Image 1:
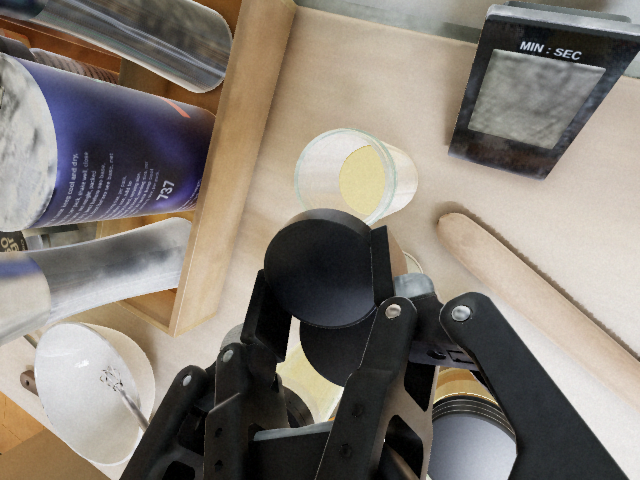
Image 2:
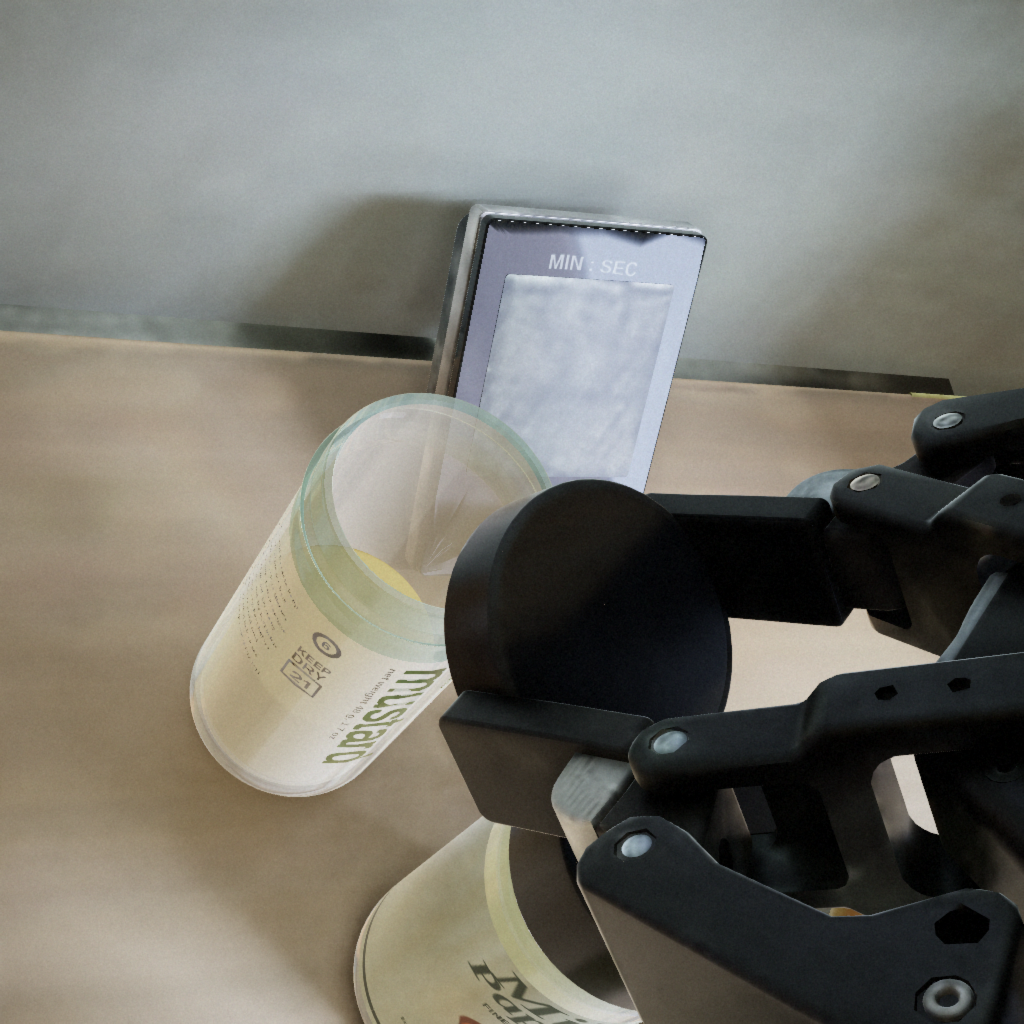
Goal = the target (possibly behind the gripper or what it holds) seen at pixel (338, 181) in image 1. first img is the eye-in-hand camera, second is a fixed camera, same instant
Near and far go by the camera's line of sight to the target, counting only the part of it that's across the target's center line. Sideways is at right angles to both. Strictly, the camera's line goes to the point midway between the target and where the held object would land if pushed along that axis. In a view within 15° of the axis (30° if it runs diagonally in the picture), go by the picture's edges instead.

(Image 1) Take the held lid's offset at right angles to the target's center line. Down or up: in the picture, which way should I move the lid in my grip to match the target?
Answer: up
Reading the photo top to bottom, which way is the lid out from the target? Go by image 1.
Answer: Toward the bottom
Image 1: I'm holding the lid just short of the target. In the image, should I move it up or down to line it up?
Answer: up
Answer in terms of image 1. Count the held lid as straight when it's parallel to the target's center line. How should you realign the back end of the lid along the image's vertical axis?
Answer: Tilt it up
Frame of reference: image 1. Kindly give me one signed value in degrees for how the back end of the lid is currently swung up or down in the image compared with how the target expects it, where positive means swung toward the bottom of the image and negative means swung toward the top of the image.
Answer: +16°
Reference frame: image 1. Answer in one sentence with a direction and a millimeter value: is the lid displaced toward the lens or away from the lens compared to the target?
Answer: It is displaced 11.3 mm away from the lens.
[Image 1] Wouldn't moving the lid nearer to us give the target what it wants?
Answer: Yes
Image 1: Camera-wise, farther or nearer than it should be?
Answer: Farther
